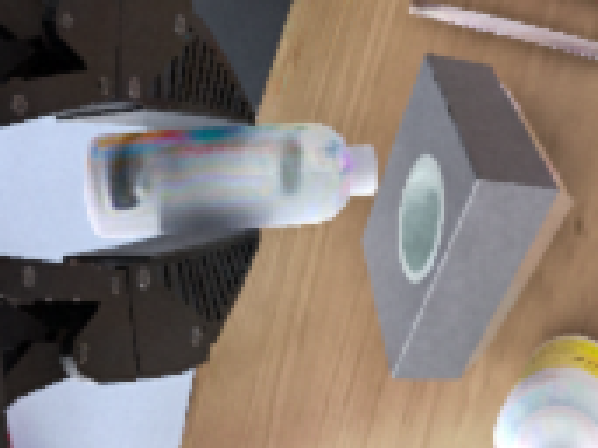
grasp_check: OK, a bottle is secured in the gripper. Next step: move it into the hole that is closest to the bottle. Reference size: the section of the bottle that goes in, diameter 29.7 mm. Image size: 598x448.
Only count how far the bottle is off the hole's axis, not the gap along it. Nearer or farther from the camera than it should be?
farther

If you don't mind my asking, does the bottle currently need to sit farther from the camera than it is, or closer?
closer

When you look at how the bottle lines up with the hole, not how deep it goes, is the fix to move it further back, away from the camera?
No

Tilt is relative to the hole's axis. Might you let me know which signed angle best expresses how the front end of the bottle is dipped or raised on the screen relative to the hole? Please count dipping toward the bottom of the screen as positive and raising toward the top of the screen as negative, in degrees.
-9°

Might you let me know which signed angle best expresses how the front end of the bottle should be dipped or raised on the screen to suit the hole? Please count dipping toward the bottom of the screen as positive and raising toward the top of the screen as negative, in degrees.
+9°

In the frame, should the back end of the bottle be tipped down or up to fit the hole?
up

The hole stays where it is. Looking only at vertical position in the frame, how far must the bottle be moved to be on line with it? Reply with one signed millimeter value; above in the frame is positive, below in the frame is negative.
-13 mm
